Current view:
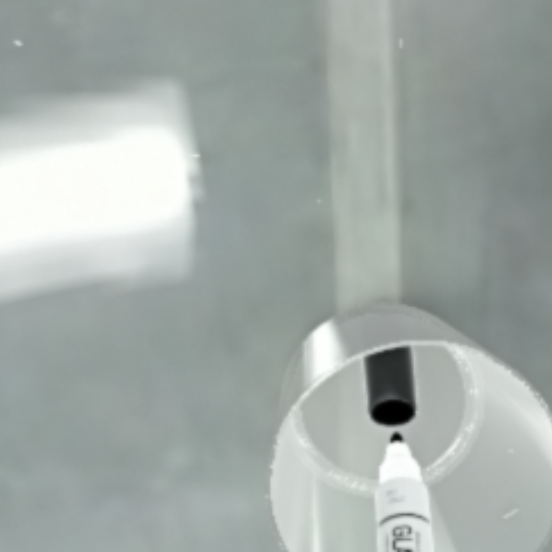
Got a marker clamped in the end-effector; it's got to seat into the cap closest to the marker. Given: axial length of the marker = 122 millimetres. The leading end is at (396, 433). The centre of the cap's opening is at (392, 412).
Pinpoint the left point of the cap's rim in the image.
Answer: (372, 414)
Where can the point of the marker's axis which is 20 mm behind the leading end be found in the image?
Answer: (400, 482)
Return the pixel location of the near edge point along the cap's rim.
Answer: (391, 399)
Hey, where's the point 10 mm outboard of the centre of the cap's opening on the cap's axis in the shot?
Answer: (394, 437)
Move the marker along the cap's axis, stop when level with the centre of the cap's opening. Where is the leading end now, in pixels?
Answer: (394, 415)
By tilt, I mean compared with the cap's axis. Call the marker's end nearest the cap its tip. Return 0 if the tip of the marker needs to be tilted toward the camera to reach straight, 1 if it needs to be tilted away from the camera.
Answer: 0
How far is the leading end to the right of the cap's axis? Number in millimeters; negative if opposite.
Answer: 0.5
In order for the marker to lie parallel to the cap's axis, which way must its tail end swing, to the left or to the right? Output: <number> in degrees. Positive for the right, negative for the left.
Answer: 0
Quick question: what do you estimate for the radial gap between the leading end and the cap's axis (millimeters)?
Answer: 1.7 mm
